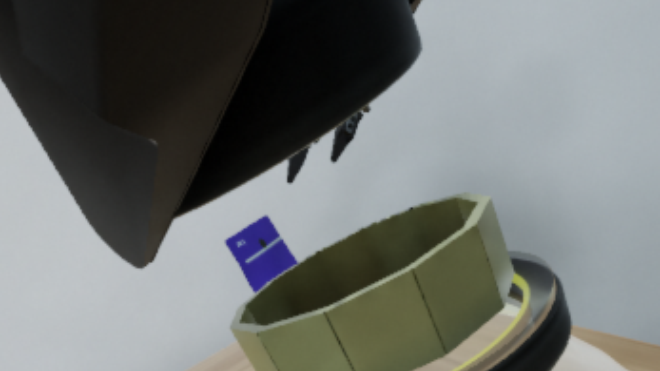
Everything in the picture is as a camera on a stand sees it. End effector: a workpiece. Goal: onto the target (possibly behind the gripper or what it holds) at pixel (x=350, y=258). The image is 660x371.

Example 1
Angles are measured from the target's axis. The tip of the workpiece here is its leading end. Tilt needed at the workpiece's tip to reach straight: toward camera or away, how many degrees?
Toward, 10.8°
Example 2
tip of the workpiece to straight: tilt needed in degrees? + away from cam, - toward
-10.8°
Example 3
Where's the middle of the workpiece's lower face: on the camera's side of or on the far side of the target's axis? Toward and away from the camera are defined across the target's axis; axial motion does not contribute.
far side
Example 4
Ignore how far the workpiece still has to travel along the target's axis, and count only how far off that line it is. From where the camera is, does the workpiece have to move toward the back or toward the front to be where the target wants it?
front
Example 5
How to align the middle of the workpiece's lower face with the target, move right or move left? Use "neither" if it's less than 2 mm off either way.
right
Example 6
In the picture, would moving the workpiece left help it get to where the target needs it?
No
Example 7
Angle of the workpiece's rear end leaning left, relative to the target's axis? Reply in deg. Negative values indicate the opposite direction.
1.4
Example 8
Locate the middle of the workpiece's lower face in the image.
(263, 138)
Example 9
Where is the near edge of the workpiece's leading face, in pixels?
(272, 169)
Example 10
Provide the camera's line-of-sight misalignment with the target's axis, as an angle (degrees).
78.4
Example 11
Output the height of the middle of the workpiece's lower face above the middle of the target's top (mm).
17.2
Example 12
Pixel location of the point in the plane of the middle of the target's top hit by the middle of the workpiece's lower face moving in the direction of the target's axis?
(323, 264)
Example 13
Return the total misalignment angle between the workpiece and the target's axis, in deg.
10.9
